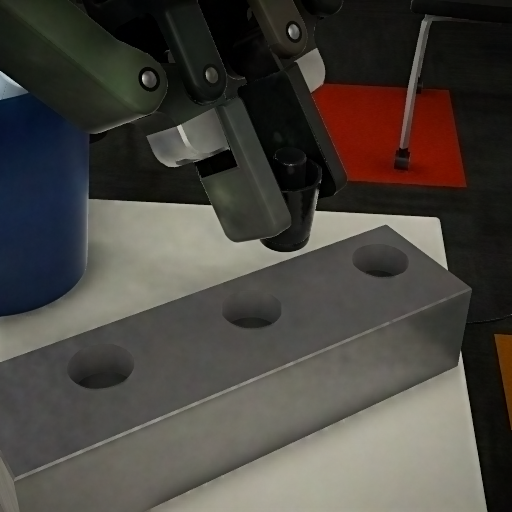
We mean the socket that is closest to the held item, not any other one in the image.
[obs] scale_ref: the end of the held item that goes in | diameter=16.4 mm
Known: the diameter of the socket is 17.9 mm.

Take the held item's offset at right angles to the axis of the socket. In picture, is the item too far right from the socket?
Yes
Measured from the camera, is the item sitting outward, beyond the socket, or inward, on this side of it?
Outward
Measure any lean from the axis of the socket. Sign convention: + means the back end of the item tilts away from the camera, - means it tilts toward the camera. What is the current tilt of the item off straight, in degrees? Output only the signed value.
-5
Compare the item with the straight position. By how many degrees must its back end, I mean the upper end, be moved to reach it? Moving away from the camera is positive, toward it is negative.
+5°
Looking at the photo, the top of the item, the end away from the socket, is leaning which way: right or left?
right
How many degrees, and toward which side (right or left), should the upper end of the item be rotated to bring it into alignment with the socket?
2° to the left
